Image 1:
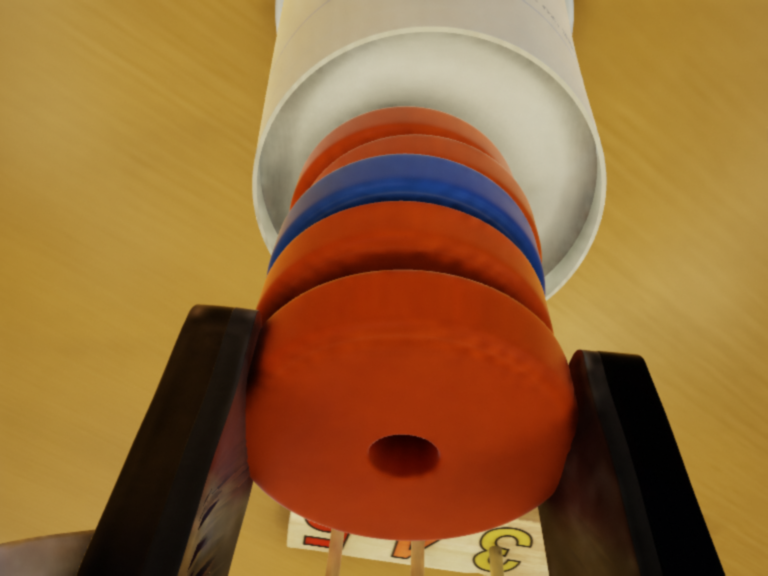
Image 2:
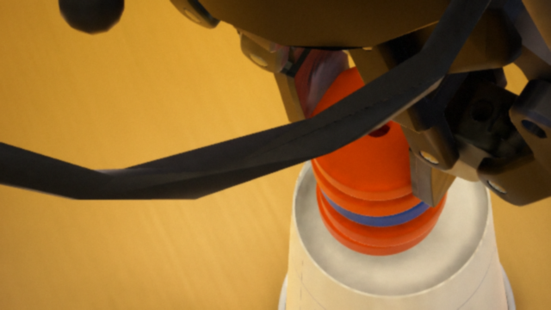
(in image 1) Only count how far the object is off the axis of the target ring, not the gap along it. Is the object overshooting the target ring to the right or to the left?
right
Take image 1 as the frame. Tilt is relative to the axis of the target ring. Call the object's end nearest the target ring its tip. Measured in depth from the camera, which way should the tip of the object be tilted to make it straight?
Away from the camera
